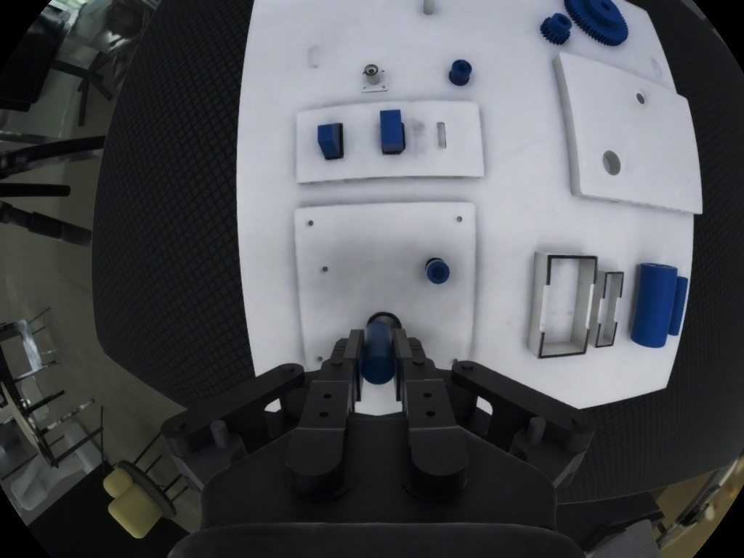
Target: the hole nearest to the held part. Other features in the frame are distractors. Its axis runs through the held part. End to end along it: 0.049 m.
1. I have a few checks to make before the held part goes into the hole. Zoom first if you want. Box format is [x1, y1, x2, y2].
[330, 300, 430, 400]
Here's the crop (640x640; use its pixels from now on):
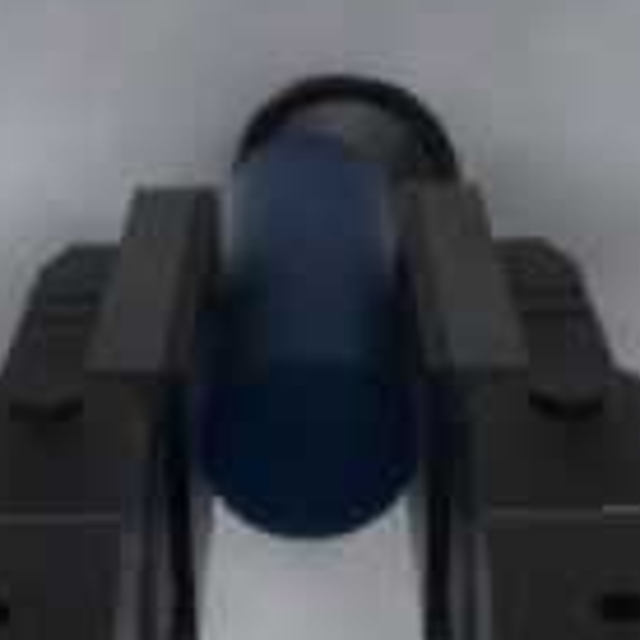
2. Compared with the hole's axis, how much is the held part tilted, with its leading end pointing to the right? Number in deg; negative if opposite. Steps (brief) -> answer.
Leading end at (308, 205)
30 mm back along its center line: (308, 340)
If it were straight, that would be at (270, 332)
The difference has a component of 39.2 px to the right
At about 12.28 px/mm, that's 39.2 / 12.28 = 3.2 mm
Its back end leans asin(3.2 / 30) = 6° that way, so its leading end points to the left
Answer: -6
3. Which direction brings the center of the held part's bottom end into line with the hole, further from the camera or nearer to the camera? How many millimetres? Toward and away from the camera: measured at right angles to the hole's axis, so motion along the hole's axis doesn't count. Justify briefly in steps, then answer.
Leading end at (308, 205), hole at (345, 183)
Gap along the axis ≈ 4.4 mm
Pushed straight in, it lands at (313, 190)
Its miss has a component of 15.5 px further from the camera
Scale that way ≈ 9.47 px/mm
Offset = 15.5 / 9.47 = 1.6 mm
Answer: Nearer, 1.6 mm
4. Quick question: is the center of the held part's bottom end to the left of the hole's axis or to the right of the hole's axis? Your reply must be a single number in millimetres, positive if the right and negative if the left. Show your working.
Leading end at (308, 205), hole at (345, 183)
Gap along the axis ≈ 4.4 mm
Pushed straight in, it lands at (313, 190)
Its miss has a component of 29.1 px to the left
Scale that way ≈ 10.14 px/mm
Offset = 29.1 / 10.14 = 2.9 mm
Answer: -2.9
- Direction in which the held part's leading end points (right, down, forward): [0.02, -0.19, 0.98]
